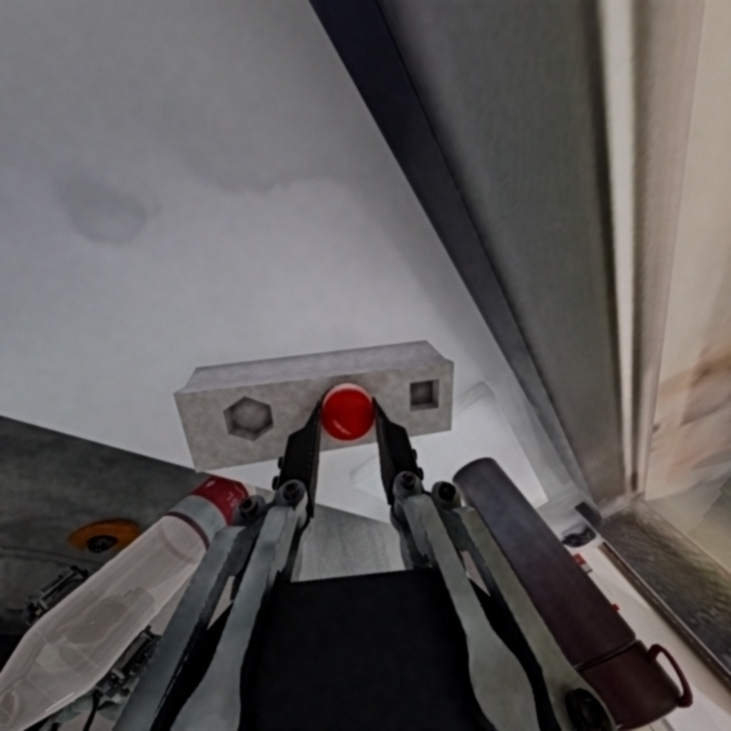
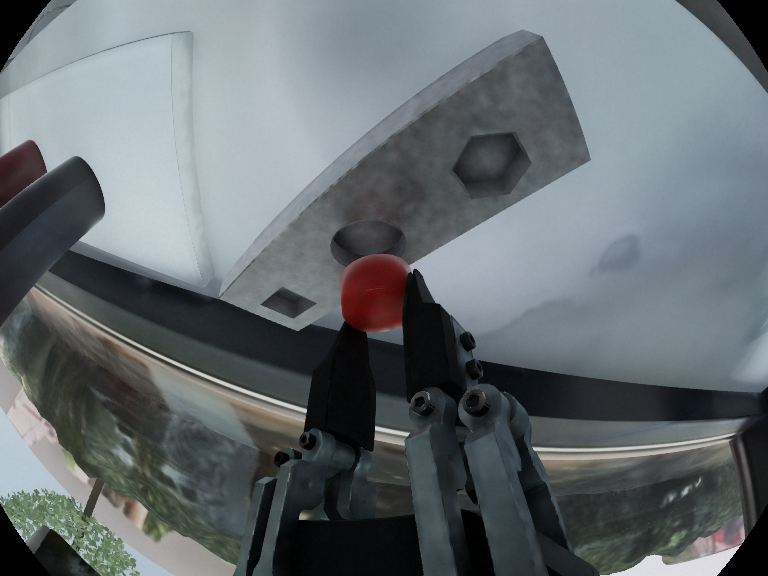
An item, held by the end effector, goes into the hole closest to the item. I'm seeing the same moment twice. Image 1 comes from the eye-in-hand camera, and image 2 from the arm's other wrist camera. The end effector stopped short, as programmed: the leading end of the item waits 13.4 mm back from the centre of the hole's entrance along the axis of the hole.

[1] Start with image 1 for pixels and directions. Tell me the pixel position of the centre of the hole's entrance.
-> (342, 406)

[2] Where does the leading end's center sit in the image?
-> (347, 406)

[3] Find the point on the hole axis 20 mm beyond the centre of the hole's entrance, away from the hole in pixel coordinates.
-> (345, 419)

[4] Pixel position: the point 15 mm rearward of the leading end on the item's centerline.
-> (348, 416)

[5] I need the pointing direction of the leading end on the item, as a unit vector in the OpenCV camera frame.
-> [-0.10, -0.24, 0.97]

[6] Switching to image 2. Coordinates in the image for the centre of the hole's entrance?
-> (368, 247)

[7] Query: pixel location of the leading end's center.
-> (375, 280)

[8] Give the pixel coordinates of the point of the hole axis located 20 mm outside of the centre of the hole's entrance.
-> (371, 284)

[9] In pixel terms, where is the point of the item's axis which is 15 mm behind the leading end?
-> (381, 308)

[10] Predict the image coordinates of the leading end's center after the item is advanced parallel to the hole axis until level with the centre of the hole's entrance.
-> (373, 256)

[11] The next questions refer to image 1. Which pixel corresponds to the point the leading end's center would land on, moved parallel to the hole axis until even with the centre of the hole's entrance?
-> (345, 398)

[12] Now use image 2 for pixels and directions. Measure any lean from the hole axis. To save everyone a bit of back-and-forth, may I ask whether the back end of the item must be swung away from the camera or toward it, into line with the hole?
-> Away

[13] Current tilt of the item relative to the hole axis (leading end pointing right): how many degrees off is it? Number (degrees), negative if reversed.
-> -5

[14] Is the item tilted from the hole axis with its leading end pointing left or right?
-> Left

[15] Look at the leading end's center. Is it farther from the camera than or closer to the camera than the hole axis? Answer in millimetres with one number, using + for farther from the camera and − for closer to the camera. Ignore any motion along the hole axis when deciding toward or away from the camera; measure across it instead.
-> +6

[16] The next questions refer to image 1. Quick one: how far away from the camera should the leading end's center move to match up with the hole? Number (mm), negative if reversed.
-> +6
